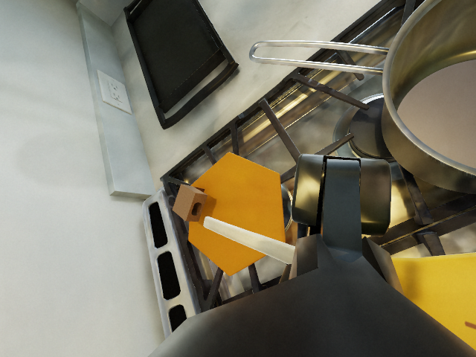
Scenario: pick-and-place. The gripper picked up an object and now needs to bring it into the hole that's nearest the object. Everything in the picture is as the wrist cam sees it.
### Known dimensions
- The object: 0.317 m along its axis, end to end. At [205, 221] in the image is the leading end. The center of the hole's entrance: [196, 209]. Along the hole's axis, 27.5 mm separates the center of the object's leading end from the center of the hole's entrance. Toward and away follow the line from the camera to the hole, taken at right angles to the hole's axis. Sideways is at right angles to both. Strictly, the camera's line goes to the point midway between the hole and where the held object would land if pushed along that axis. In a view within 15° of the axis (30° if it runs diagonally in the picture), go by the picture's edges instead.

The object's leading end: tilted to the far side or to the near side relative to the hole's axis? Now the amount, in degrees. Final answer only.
11° to the far side

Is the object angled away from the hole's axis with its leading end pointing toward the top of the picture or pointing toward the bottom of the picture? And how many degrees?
8° down
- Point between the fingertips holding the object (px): [319, 266]
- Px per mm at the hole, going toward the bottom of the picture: 0.7
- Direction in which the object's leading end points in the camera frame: [-0.63, -0.04, 0.78]
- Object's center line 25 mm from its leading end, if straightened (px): [216, 229]
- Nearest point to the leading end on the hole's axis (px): [207, 216]
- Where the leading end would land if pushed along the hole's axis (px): [195, 213]
